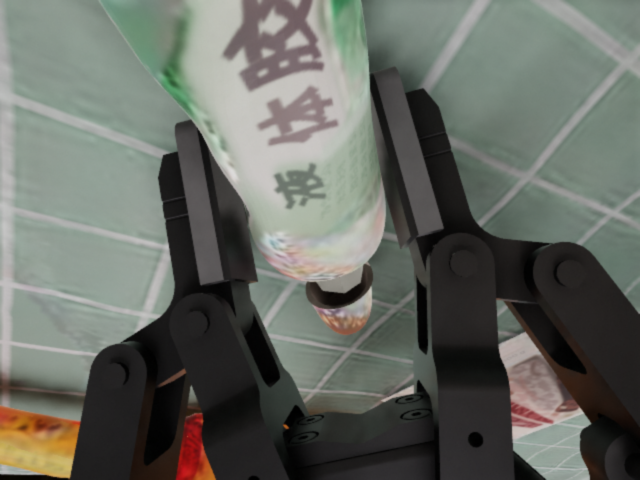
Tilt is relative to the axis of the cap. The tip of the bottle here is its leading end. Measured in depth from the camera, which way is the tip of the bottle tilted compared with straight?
Away from the camera
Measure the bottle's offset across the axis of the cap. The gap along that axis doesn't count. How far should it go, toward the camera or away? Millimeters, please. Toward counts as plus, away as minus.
+2.4 mm
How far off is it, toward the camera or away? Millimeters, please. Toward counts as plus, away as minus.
-2.4 mm
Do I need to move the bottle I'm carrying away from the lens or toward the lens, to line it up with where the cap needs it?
I need to move it toward the lens.
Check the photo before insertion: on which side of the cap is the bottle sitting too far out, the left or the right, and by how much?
The right, 1.8 mm
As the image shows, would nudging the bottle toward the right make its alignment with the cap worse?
Yes
